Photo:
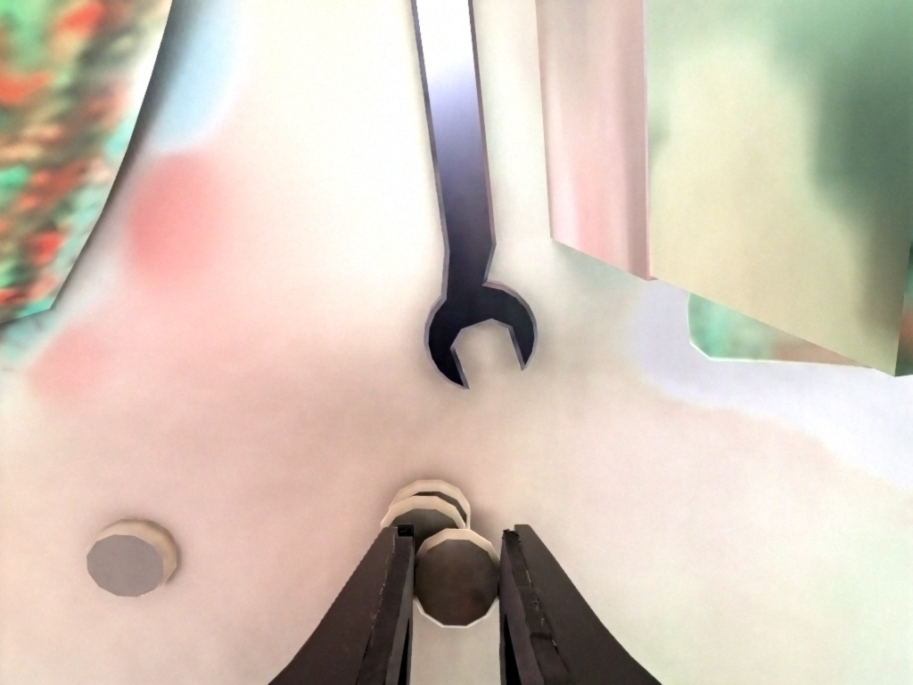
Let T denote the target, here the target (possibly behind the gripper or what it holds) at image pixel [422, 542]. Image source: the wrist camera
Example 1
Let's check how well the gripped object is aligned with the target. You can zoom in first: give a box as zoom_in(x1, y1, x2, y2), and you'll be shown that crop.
zoom_in(320, 425, 580, 685)
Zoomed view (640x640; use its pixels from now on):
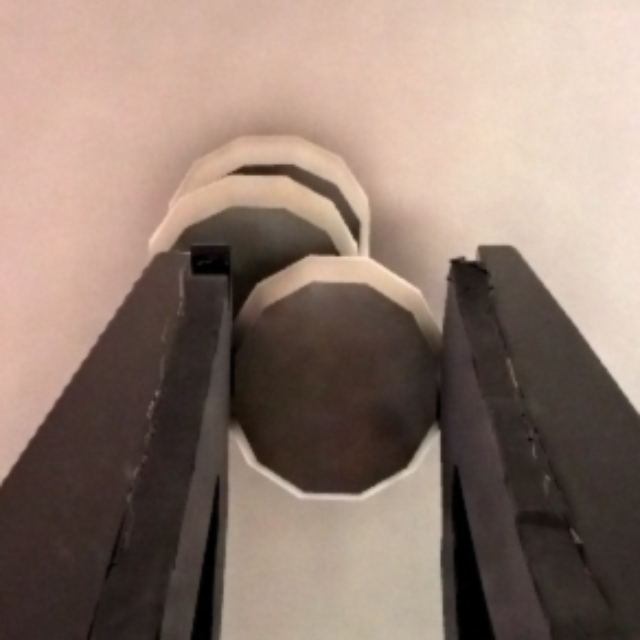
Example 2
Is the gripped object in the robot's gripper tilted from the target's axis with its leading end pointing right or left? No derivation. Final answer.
right
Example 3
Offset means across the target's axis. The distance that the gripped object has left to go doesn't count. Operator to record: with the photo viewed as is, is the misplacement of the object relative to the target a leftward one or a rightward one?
Rightward
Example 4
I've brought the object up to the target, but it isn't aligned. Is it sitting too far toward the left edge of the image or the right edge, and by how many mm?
The right edge, 5.8 mm
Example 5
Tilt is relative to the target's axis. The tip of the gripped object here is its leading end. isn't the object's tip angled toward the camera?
no
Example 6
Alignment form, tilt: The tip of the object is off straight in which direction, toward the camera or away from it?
The tip is off straight by 22.5° away from the camera.
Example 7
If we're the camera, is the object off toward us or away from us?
away from us
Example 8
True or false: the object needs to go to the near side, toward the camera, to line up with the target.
True
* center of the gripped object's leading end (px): (334, 366)
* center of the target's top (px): (252, 291)
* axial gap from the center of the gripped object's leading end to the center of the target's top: 5.4 mm
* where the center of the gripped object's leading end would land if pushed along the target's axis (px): (330, 318)
